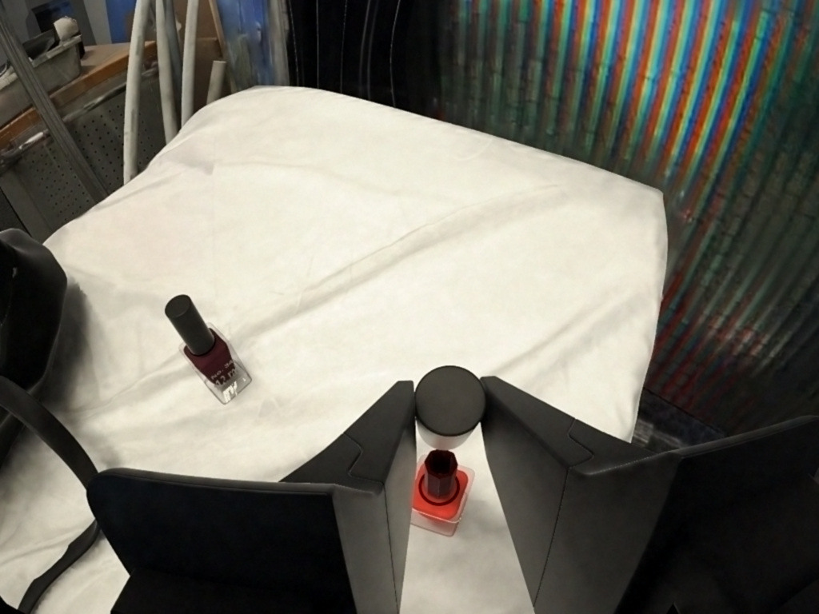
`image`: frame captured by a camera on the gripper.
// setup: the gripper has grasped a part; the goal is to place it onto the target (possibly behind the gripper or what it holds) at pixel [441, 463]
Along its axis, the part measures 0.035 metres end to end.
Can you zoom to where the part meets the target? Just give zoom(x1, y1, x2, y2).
zoom(340, 300, 570, 530)
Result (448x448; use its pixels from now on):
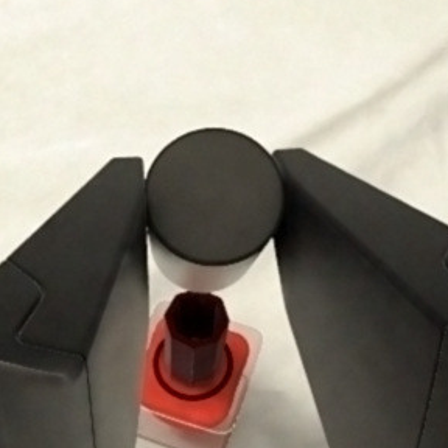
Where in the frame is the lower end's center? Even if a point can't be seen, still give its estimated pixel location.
x=203, y=240
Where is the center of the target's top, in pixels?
x=196, y=317
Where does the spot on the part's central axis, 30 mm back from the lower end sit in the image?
x=212, y=202
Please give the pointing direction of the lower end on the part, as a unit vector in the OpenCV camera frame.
[0.04, 0.41, 0.91]
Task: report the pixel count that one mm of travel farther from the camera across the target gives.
4.8
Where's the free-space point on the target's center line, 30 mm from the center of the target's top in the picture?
x=201, y=256
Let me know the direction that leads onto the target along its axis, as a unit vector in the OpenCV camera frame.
[0.04, 0.65, 0.76]
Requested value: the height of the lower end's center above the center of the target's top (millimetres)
35 mm
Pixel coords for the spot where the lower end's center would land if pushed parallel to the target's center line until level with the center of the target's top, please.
x=197, y=314
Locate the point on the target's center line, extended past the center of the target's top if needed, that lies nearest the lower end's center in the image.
x=202, y=243
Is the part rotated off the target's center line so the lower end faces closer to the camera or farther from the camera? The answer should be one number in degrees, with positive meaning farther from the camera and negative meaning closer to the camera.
16.0
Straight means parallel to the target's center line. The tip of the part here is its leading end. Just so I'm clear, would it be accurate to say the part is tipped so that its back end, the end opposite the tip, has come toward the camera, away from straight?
Yes
